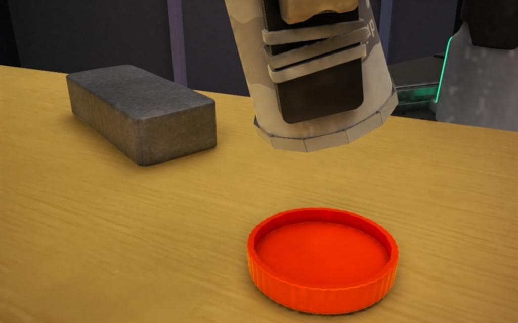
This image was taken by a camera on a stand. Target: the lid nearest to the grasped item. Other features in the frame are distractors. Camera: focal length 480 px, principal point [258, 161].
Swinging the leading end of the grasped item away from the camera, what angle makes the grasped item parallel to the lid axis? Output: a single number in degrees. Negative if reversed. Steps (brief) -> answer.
If it were straight, the grasped item would be seen about 73° from end-on
It's seen about 61° from end-on
Its tail end leans 73 - 61 = 12° nearer to the camera, so its leading end points further from the camera
Answer: -12

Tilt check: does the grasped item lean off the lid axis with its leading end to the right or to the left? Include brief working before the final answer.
Leading end at [325, 110]
10 mm back along its center line: [317, 83]
If it were straight, that would be at [326, 79]
The difference has a component of 8.5 px to the left
At about 3.25 px/mm, that's 8.5 / 3.25 = 2.6 mm
Its tail end leans asin(2.6 / 10) = 15° that way, so its leading end points to the right
Answer: Right

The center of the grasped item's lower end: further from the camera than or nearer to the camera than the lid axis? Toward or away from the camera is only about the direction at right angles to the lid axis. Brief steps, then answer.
Leading end at [325, 110], lid at [321, 242]
Gap along the axis ≈ 45.7 mm
Pushed straight in, it lands at [319, 233]
Its miss has a component of 8.7 px further from the camera
Scale that way ≈ 1.51 px/mm
Offset = 8.7 / 1.51 = 5.8 mm
Answer: Further
